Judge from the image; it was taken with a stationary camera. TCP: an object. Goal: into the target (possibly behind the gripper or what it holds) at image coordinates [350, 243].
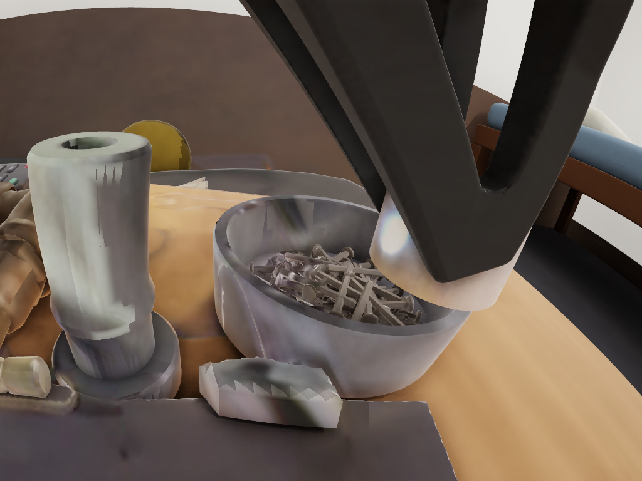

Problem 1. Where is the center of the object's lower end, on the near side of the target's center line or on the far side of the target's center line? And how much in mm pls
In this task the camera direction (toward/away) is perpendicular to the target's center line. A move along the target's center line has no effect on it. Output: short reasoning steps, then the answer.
Leading end at (435, 269), target at (350, 243)
Gap along the axis ≈ 10.5 mm
Pushed straight in, it lands at (417, 308)
Its miss has a component of 38.4 px to the near side
Scale that way ≈ 1.83 px/mm
Offset = 38.4 / 1.83 = 21.0 mm
Answer: near side, 21.0 mm

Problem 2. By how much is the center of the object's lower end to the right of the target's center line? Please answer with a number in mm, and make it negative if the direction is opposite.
21.6

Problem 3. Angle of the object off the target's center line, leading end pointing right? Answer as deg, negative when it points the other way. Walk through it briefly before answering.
Leading end at (435, 269)
10 mm back along its center line: (451, 226)
If it were straight, that would be at (452, 226)
The difference has a component of 1.0 px left
At about 4.86 px/mm, that's 1.0 / 4.86 = 0.2 mm
Its top leans asin(0.2 / 10) = 1° that way, so its leading end points right
Answer: 1
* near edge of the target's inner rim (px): (307, 308)
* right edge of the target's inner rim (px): (464, 283)
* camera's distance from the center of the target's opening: 9.3 cm
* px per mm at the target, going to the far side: 1.5
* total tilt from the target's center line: 1 degree
